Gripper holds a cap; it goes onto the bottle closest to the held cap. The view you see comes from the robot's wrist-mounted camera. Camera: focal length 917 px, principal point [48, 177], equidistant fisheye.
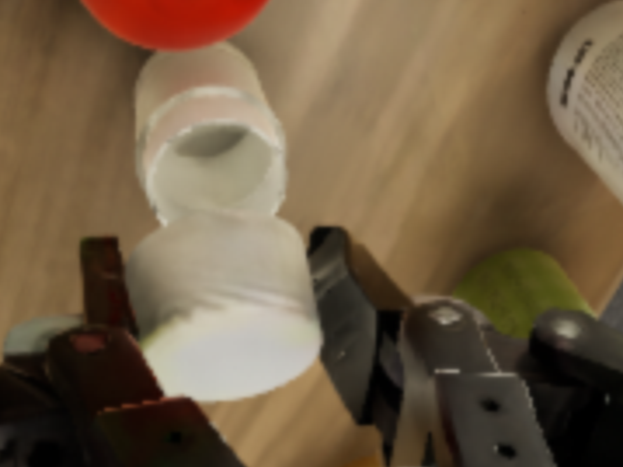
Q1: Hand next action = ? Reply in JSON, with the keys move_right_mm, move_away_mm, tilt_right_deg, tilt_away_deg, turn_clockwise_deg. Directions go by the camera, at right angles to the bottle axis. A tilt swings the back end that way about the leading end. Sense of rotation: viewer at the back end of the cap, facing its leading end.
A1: {"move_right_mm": 3.2, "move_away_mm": -0.1, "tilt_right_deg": 0, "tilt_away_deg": -22, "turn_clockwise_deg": 0}
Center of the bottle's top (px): [217, 184]
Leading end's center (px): [215, 265]
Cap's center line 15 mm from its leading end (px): [227, 337]
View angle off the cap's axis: 56°
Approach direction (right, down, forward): [0.07, -0.47, 0.88]
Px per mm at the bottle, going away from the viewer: 4.2
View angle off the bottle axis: 29°
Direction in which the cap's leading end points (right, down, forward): [-0.03, -0.76, 0.64]
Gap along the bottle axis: 28.8 mm
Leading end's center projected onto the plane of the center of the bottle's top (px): [202, 188]
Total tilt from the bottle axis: 22°
